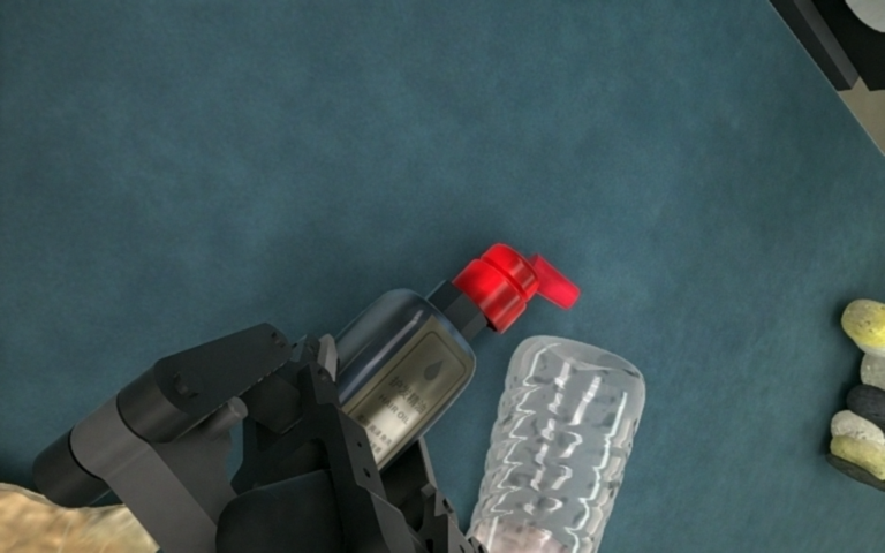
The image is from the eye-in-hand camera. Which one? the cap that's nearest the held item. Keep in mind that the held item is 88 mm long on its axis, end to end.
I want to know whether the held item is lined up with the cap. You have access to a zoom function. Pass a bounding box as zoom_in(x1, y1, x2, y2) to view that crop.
zoom_in(330, 240, 560, 470)
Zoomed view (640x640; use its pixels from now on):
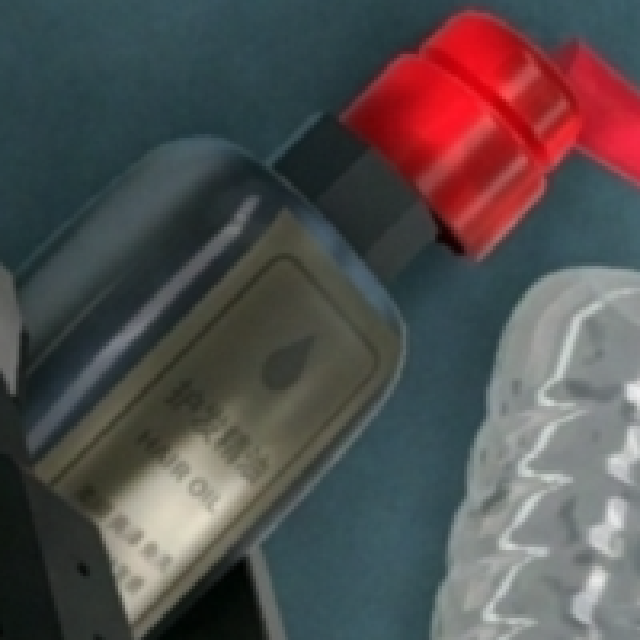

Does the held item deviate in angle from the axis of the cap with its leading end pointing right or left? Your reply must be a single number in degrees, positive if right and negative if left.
1

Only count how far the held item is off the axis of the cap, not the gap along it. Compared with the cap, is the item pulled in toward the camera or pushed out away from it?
Pulled in

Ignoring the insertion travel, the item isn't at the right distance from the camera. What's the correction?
Move it farther from the camera.

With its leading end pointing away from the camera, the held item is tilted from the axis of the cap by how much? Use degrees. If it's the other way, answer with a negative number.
4

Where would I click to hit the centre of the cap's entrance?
[402, 195]

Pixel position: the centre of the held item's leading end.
[374, 171]

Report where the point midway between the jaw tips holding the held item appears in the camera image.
[76, 463]

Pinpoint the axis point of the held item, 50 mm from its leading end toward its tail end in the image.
[131, 418]

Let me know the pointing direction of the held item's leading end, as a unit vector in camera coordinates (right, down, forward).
[0.70, -0.69, 0.20]

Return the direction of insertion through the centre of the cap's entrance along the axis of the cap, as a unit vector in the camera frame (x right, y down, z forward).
[0.69, -0.71, 0.13]

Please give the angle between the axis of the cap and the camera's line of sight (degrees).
83°

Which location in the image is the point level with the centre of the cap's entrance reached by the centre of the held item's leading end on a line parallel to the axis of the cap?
[383, 162]

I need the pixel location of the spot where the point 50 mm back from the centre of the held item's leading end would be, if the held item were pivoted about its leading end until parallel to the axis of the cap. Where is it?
[135, 419]
